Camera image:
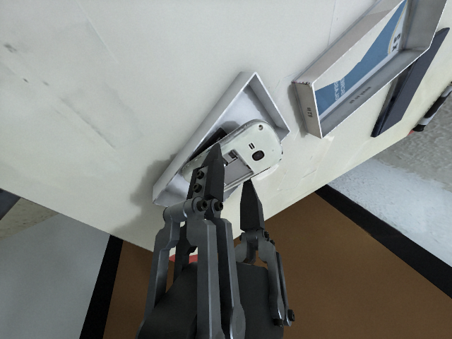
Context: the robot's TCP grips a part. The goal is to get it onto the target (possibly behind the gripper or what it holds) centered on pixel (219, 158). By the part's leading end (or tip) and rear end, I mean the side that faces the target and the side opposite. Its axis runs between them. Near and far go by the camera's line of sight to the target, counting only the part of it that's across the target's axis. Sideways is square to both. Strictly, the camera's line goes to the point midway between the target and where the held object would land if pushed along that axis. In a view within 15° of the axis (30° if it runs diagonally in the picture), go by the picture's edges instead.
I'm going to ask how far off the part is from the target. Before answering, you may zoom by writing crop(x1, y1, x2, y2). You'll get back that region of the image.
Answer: crop(150, 50, 320, 220)
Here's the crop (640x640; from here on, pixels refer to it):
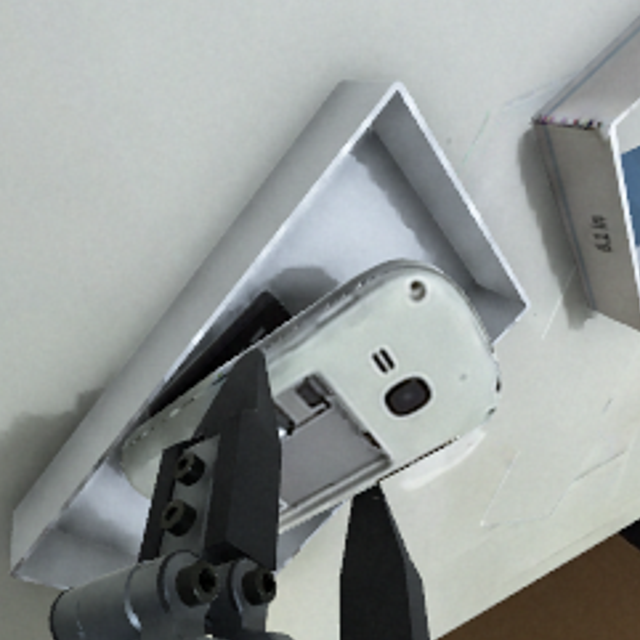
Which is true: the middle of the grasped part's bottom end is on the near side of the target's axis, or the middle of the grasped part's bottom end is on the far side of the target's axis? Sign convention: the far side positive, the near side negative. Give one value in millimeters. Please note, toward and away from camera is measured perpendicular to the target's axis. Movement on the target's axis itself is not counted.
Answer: -2.6
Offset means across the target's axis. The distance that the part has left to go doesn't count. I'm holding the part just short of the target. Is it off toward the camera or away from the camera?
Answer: It's off toward the camera.
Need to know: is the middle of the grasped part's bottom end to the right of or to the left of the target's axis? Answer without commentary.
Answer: right
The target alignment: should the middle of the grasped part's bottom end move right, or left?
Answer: left
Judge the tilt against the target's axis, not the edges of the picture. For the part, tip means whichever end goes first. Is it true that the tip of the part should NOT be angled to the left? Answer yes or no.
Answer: no
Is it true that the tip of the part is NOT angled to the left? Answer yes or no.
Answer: yes
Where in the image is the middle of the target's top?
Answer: (262, 407)
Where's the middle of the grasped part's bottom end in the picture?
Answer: (306, 412)
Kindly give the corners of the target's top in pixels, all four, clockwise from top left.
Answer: (145, 420), (277, 294), (361, 397), (251, 496)
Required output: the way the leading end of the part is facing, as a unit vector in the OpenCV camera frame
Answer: [-0.14, -0.69, 0.71]
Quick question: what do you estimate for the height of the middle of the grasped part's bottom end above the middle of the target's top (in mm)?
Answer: 18.1 mm
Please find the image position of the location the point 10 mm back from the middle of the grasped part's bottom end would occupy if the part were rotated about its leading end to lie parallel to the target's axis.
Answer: (320, 429)
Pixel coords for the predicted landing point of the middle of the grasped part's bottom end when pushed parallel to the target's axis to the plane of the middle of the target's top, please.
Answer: (283, 384)
